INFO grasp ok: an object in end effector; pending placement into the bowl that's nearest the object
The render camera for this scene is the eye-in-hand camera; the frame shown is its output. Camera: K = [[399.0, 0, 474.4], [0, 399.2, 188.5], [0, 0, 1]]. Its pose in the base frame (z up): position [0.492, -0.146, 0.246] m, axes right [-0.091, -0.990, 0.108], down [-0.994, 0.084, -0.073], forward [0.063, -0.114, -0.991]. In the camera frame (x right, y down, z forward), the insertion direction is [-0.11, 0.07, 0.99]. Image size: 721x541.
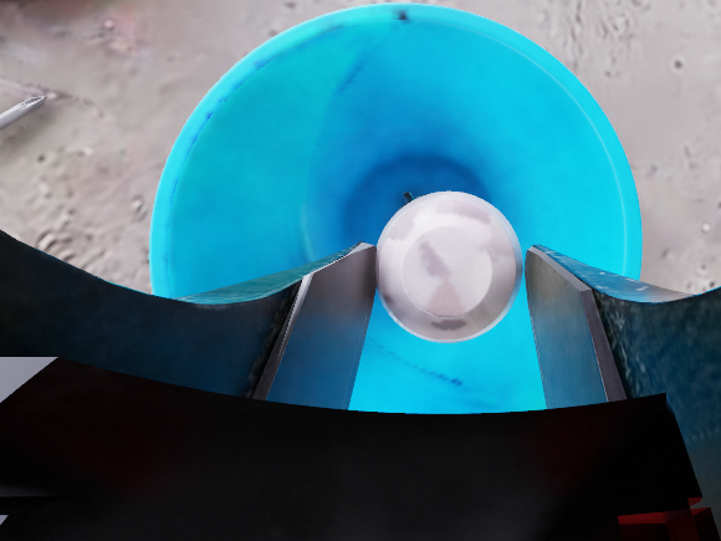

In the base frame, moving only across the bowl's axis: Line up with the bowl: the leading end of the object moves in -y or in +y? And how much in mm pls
+y, 12 mm
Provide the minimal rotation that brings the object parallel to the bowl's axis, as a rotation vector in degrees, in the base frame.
[4, -3, 0]
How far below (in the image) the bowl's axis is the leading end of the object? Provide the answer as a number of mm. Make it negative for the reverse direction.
10
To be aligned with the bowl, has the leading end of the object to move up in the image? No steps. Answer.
yes
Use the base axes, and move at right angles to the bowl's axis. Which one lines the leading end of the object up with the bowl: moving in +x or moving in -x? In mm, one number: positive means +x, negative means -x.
11
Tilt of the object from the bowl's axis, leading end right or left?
right
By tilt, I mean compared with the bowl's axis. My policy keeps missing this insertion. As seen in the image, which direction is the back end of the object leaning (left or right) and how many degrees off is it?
Left, 4 degrees
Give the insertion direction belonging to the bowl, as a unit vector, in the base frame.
[0.00, 0.00, -1.00]
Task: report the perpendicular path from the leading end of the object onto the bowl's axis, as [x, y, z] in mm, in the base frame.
[10.9, 11.6, 0.0]
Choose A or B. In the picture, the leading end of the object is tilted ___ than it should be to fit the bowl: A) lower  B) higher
A
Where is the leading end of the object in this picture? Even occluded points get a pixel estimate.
(448, 265)
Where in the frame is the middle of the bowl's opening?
(413, 235)
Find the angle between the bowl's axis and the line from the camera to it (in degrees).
3 degrees
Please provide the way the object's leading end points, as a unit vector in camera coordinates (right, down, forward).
[-0.04, 0.12, 0.99]
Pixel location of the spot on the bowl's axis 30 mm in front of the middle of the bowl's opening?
(409, 239)
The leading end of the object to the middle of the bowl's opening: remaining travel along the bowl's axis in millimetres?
Unclear when looking along the axis: probably 7 to 23 mm. A side view would help.
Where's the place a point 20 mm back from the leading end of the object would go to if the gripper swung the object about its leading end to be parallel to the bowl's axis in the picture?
(451, 273)
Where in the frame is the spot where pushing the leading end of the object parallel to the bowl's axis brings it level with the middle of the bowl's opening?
(447, 261)
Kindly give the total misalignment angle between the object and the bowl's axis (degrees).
4 degrees
